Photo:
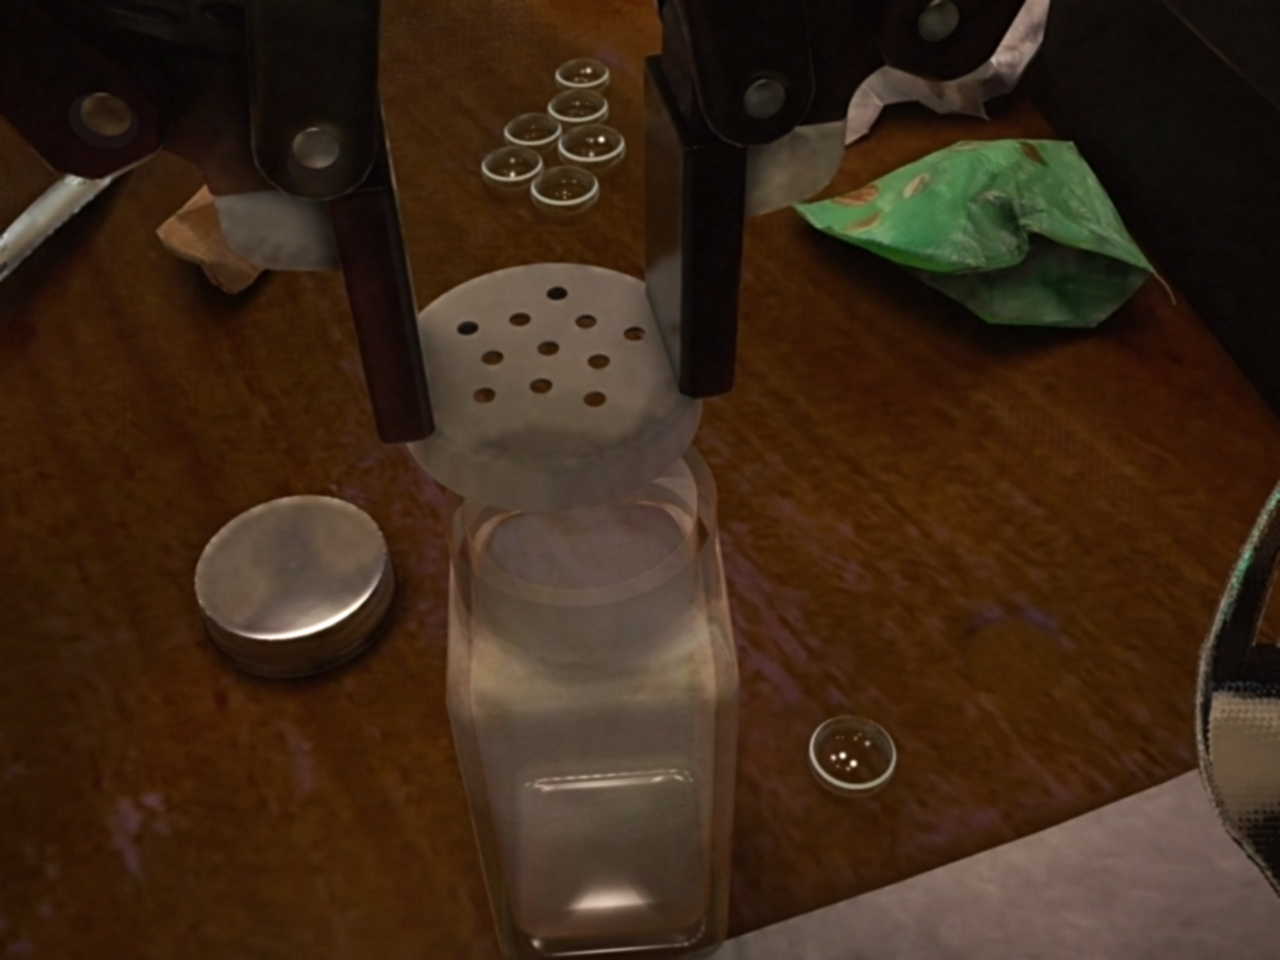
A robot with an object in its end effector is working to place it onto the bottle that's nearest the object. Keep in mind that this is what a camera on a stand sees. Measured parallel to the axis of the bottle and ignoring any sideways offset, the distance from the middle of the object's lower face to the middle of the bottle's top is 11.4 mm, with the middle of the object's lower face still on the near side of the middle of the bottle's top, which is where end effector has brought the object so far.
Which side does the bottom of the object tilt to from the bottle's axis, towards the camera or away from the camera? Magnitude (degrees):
0°
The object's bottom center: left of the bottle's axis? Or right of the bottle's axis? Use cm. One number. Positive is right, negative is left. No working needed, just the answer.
-0.3
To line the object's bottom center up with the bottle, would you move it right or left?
Right
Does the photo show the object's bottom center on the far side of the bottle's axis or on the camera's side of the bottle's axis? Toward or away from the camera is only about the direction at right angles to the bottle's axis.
Far side
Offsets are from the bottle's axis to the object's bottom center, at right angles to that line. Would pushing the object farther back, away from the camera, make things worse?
Yes
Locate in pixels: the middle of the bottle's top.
[580, 499]
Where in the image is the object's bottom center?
[551, 403]
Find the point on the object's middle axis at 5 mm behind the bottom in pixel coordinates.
[549, 375]
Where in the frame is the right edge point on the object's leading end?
[700, 392]
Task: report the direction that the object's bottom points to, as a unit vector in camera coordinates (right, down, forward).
[0.01, 0.70, 0.71]
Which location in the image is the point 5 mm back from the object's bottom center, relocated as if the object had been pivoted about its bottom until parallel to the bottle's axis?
[549, 375]
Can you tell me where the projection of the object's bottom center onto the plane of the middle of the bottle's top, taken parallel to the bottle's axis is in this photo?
[557, 463]
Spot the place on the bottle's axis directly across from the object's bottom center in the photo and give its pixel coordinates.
[575, 439]
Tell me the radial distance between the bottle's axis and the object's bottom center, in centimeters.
0.8 cm
